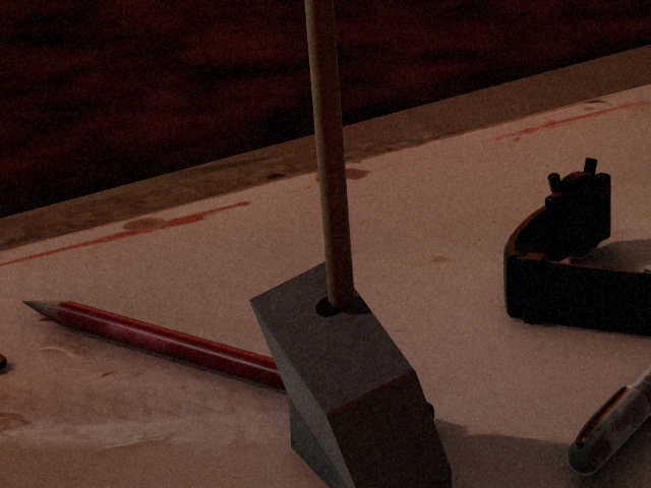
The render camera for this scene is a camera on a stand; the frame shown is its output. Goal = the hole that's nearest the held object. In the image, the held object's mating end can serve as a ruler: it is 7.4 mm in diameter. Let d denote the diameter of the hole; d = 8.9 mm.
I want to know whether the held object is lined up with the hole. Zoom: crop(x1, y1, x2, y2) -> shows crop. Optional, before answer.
crop(260, 210, 380, 330)
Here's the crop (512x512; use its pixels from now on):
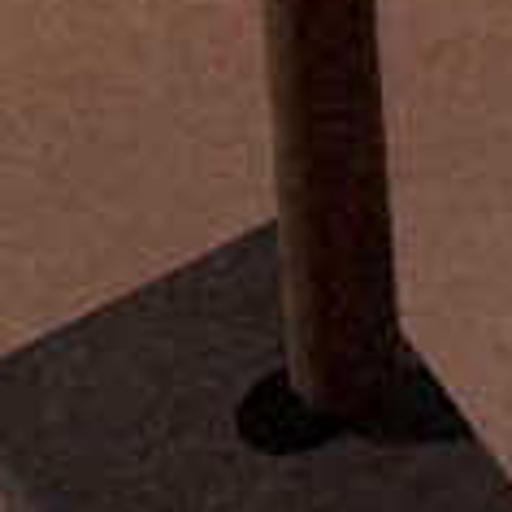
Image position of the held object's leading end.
(347, 392)
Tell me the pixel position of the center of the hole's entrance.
(300, 407)
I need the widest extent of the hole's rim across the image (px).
136 px
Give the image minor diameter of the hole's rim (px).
87 px
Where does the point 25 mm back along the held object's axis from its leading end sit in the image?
(322, 67)
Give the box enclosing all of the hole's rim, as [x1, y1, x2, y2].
[235, 360, 366, 454]
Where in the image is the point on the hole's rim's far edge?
(285, 366)
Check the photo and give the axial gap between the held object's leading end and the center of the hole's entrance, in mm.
1.2 mm
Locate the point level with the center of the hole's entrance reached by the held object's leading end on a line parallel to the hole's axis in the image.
(352, 405)
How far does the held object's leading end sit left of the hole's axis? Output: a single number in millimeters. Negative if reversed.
-3.2
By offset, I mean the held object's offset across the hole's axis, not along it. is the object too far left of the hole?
no
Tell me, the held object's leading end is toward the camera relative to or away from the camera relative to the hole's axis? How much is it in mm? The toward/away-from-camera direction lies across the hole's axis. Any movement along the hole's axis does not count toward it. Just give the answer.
toward, 1.7 mm
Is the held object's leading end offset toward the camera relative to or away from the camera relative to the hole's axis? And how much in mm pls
toward, 1.7 mm
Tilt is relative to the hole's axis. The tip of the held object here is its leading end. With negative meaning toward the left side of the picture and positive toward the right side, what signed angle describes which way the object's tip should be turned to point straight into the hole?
+13.6°
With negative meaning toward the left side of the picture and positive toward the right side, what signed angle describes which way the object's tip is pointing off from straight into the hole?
-13.6°
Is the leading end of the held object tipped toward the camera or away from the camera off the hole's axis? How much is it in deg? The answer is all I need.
toward, 4.7°
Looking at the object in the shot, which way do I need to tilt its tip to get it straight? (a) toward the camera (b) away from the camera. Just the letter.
b
